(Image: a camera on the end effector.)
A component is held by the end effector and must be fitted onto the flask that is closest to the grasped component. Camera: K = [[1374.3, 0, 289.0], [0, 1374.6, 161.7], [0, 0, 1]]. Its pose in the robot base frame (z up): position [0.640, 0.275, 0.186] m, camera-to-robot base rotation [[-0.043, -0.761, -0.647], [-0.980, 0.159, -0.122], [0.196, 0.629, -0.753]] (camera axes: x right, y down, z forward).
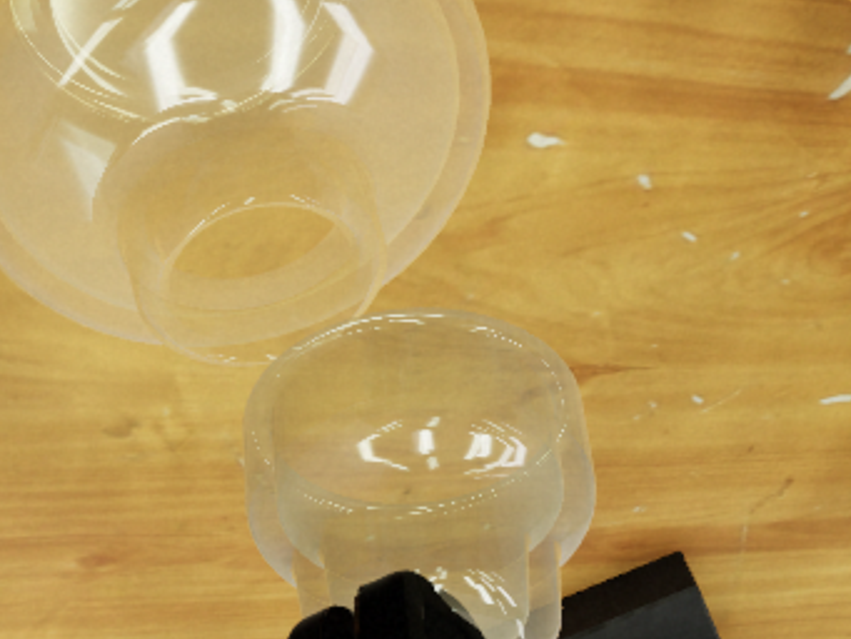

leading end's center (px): (411, 416)
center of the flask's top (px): (265, 286)
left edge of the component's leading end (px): (247, 441)
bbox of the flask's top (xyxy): [140, 191, 384, 370]
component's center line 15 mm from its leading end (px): (422, 528)
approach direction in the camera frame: [-0.20, -0.63, 0.75]
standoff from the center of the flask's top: 15.4 mm
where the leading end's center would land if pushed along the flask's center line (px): (378, 321)
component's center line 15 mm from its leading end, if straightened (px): (447, 524)

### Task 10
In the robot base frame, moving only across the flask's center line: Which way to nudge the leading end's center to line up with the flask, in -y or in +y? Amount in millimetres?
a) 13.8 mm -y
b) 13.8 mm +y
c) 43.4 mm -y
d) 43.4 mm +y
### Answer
b

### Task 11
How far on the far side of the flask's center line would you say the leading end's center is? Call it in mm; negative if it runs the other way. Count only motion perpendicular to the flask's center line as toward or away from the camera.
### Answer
11.8

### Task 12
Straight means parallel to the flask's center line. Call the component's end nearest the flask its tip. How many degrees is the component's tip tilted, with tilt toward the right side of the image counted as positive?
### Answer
11°

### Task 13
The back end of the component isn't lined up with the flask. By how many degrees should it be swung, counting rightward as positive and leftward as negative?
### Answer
+11°

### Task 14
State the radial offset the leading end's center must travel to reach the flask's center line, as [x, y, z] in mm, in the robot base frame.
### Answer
[9.5, 13.8, 0.0]

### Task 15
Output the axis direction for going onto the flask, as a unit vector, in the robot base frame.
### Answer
[0.00, 0.00, -1.00]

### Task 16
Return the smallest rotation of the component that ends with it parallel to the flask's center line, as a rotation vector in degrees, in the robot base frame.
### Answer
[11, 1, 0]

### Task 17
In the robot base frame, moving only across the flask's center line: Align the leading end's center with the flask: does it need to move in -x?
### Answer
no
